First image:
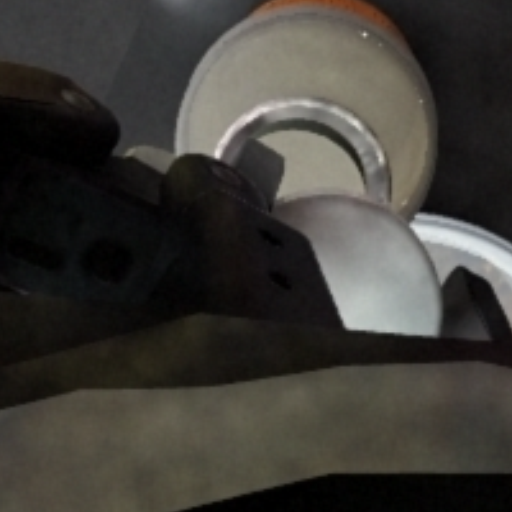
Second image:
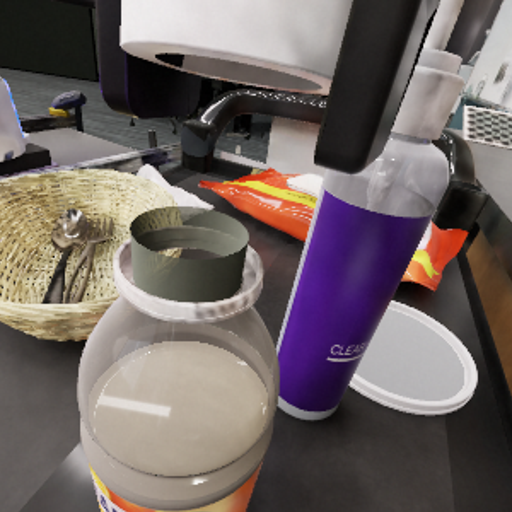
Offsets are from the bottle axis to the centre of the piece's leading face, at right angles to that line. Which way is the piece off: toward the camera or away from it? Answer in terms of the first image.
Away from the camera, 6.8 mm.
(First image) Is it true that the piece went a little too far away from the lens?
Yes
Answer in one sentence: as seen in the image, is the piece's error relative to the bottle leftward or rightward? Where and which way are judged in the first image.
Its error is rightward.
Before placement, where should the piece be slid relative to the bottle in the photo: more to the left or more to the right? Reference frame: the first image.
It should be slid more to the left.
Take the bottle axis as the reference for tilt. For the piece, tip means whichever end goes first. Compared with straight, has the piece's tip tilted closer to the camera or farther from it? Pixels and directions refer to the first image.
Farther from the camera.
